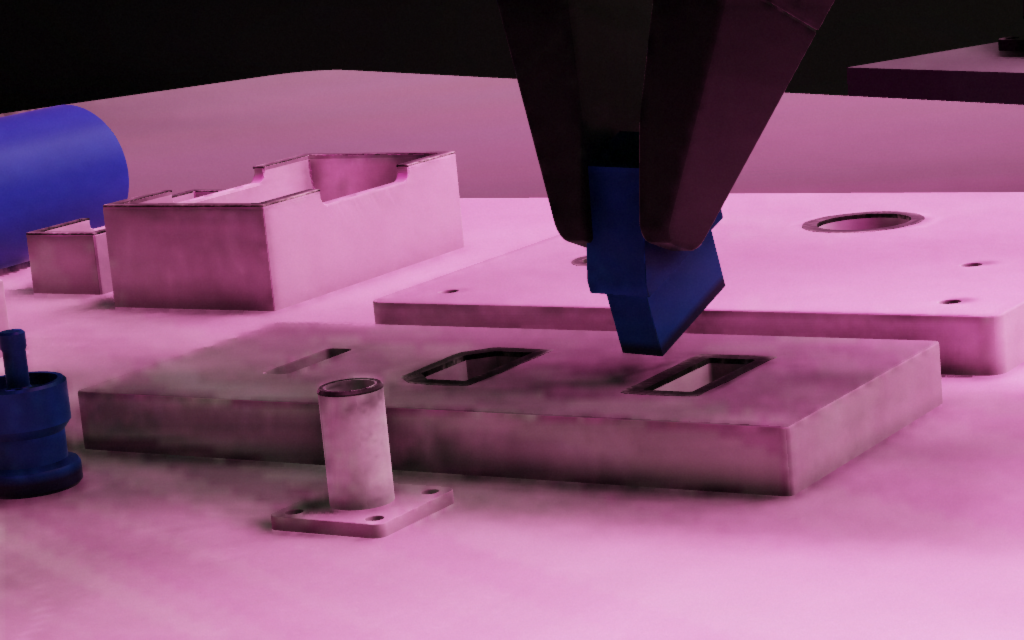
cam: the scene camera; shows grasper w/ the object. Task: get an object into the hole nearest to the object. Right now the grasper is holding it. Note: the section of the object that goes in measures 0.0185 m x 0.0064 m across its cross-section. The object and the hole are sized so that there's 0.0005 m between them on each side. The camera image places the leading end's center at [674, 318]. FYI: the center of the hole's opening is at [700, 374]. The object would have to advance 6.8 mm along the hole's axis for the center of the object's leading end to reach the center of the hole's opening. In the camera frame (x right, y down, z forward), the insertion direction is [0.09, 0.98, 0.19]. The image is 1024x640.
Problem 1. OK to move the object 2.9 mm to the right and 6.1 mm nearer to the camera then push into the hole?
No. Tilt the object's upper end 9 deg to the right and 18 deg further from the camera, pivoting on its leading end. Twist it 4 deg anticlockwise, as seen from its upper end. Then make that move, and guide it straight in.
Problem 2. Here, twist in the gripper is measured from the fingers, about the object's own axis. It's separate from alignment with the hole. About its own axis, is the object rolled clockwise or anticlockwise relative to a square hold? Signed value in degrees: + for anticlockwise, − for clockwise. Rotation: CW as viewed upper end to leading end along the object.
-5
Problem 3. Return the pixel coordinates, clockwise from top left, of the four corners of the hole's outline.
[641, 390], [708, 357], [757, 359], [692, 392]
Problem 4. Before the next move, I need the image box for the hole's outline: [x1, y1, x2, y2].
[641, 357, 757, 392]
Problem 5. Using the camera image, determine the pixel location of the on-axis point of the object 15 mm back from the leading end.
[649, 224]
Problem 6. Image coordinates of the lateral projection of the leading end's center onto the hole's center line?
[696, 325]
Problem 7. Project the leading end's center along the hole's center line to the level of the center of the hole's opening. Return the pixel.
[678, 366]
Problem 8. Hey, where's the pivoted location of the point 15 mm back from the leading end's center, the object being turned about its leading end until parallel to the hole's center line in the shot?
[666, 211]
